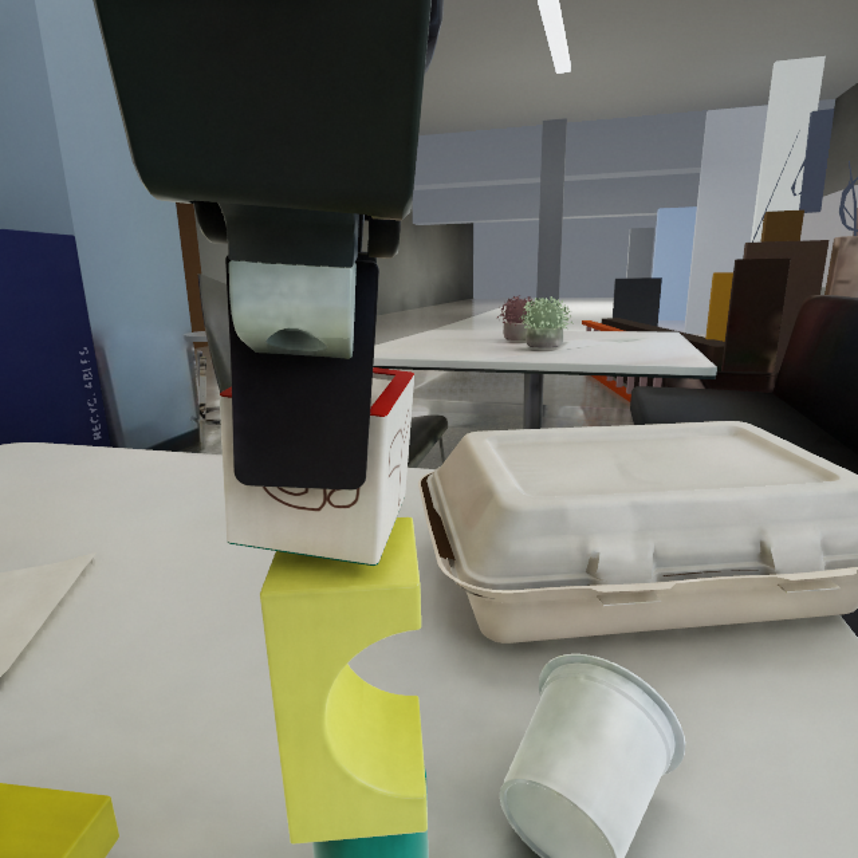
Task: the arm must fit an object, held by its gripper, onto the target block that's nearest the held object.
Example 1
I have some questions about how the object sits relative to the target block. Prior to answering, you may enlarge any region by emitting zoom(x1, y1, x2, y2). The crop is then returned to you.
zoom(120, 400, 510, 790)
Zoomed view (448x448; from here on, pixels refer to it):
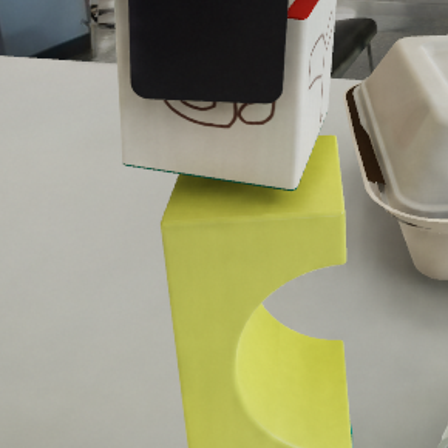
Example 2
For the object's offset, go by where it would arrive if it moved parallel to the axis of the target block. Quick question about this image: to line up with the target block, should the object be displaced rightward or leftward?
It should be displaced rightward.
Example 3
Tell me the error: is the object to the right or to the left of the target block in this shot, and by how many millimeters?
To the left, 4 millimeters
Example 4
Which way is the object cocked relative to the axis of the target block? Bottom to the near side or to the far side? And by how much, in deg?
Far side, 6°
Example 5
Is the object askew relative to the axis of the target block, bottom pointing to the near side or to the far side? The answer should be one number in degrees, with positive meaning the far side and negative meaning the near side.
6
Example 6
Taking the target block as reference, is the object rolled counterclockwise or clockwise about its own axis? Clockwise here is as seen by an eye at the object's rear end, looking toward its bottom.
Clockwise
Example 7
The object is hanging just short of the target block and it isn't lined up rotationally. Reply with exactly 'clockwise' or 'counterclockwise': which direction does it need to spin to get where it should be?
counterclockwise
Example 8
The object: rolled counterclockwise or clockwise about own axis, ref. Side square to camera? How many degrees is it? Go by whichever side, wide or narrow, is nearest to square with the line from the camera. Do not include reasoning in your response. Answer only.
Clockwise, 17°
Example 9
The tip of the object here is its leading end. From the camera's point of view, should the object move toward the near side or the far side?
Toward the near side.
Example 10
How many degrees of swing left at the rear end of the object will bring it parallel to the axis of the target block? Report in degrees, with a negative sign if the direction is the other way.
5
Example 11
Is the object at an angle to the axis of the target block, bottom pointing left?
Yes
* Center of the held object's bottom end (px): (235, 134)
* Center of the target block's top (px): (259, 171)
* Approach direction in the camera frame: [0.02, 0.96, 0.27]
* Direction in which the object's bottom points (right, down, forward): [-0.08, 0.93, 0.35]
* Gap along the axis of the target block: 5 mm
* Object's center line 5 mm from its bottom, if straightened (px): (233, 109)
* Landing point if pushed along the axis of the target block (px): (237, 159)
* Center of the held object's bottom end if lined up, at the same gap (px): (257, 145)
